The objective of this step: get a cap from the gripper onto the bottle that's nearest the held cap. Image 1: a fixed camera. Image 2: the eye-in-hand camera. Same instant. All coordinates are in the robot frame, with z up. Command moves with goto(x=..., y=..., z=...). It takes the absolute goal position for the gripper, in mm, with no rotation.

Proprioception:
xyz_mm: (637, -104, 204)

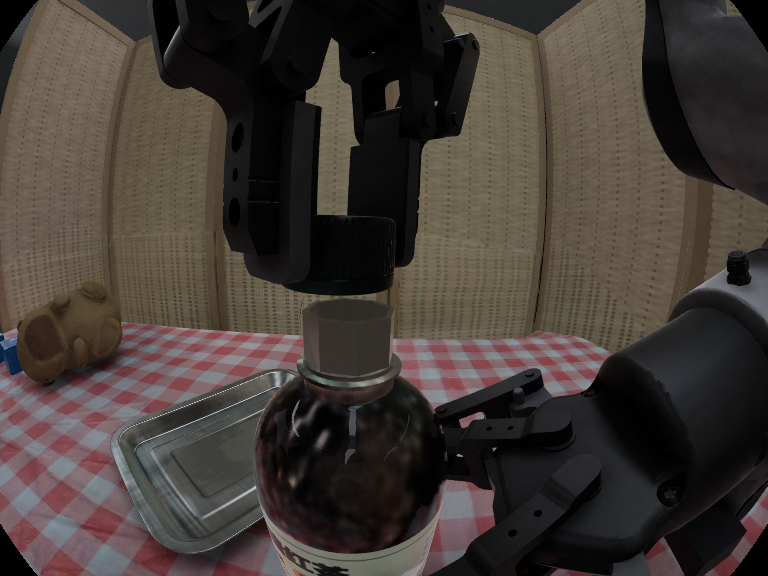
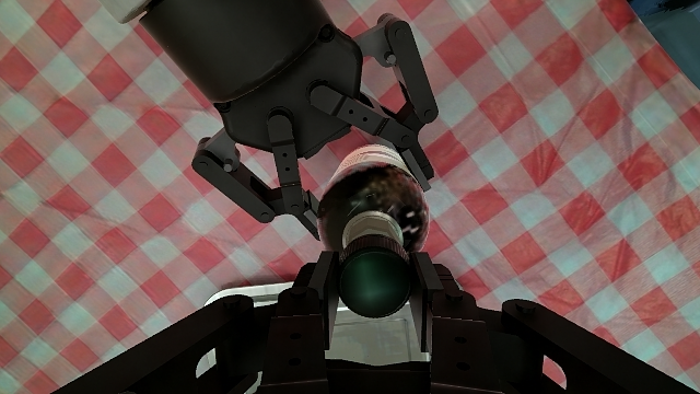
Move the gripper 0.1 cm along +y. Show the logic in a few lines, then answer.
Now at (637, -104, 204)
Move by (0, 1, 0)
x: 637 + 0 = 637
y: -104 + 1 = -103
z: 204 + 0 = 204
Answer: goto(x=637, y=-103, z=204)
